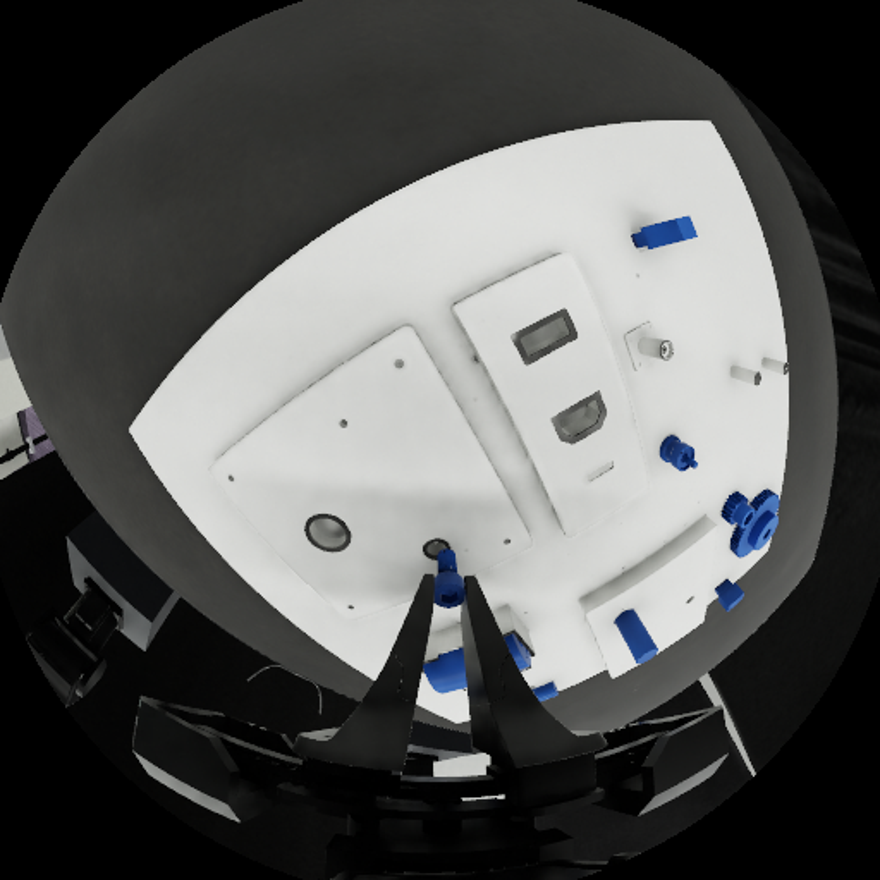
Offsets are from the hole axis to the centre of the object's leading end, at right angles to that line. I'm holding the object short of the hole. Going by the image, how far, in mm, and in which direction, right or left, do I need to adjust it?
4 mm, left

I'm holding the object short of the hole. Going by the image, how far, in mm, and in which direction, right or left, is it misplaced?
4 mm, right

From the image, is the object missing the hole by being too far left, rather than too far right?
No

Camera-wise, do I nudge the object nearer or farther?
nearer

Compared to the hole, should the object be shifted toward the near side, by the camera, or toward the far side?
Toward the near side, 3 mm.

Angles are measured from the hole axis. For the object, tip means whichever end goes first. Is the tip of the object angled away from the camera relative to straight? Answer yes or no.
yes

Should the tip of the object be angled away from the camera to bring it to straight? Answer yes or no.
no

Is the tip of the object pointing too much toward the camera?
No
